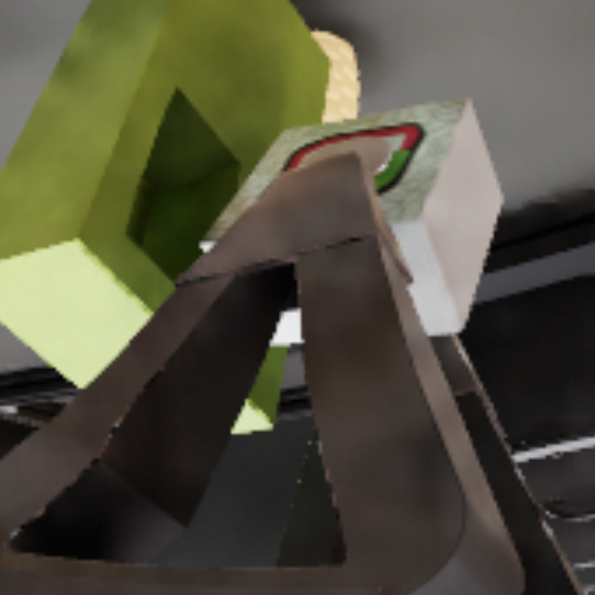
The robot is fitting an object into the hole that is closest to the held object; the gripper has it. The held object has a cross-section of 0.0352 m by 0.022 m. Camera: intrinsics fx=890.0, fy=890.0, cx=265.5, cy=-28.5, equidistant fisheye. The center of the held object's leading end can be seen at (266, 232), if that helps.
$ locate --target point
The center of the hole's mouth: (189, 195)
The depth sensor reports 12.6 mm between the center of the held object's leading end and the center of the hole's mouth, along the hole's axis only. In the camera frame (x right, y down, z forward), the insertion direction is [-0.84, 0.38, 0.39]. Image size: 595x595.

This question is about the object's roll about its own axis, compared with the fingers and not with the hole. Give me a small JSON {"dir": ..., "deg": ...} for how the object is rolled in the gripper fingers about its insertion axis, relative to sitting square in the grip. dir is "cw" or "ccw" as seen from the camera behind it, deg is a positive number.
{"dir": "cw", "deg": 13.8}
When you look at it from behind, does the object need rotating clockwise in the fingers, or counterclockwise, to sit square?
counterclockwise
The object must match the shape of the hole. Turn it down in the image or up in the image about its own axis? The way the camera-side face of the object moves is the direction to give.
down
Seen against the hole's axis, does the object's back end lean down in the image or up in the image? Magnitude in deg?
8.9 deg down
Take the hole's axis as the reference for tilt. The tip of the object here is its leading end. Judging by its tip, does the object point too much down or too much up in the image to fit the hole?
up
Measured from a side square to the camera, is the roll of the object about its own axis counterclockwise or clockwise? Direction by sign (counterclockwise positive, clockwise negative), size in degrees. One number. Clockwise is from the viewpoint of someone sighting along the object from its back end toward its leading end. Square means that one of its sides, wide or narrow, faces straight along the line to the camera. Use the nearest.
33.0
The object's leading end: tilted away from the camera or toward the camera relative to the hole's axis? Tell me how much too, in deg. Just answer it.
3.3 deg away
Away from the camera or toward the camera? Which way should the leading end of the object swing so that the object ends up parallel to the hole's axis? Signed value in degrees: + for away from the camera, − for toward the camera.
-3.3
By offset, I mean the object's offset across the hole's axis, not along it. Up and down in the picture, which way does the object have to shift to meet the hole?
Up
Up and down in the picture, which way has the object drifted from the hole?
Down
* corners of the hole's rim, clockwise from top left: (174, 83), (243, 166), (207, 316), (122, 231)
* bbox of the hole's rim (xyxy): [122, 83, 243, 316]
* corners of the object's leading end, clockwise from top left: (282, 130), (321, 222), (248, 346), (196, 244)
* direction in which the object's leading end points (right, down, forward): [-0.85, 0.23, 0.48]
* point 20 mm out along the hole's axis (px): (285, 164)
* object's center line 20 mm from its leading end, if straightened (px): (370, 201)
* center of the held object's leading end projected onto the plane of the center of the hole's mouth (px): (206, 249)
